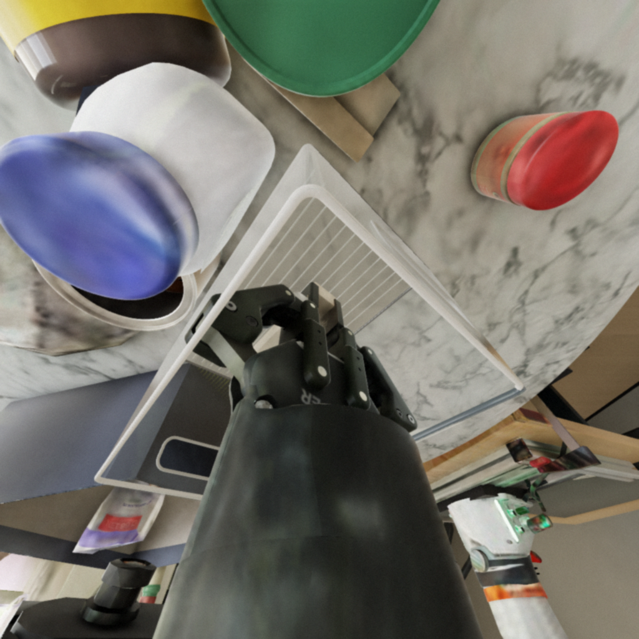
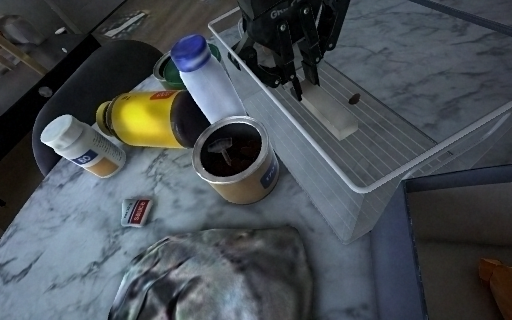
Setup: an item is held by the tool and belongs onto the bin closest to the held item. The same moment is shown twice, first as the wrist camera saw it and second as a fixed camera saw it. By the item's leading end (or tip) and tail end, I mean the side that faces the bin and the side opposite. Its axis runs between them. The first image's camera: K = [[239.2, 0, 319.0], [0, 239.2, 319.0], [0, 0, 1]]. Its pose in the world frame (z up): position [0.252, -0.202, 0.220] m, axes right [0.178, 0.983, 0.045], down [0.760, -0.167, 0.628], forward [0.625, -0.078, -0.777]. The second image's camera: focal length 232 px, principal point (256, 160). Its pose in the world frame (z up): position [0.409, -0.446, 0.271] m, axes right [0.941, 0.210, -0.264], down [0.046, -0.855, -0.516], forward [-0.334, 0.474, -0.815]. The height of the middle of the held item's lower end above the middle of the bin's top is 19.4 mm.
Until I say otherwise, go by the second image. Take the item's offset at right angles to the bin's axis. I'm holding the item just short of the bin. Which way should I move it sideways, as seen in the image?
Right.
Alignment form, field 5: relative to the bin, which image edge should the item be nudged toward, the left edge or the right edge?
Right edge
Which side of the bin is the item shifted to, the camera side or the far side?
The far side, 8.4 mm.
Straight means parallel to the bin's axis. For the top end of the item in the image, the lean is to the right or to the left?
left
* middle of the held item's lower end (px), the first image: (291, 323)
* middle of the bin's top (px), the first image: (285, 316)
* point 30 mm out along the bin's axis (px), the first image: (283, 337)
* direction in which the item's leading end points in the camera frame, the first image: [0.00, -0.57, 0.82]
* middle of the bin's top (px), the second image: (327, 126)
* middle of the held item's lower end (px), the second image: (323, 111)
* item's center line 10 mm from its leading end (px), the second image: (322, 105)
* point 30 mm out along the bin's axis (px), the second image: (327, 110)
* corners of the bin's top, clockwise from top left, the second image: (239, 101), (318, 55), (472, 168), (344, 247)
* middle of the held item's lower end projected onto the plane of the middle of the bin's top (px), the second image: (324, 121)
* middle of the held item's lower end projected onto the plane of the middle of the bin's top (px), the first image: (292, 311)
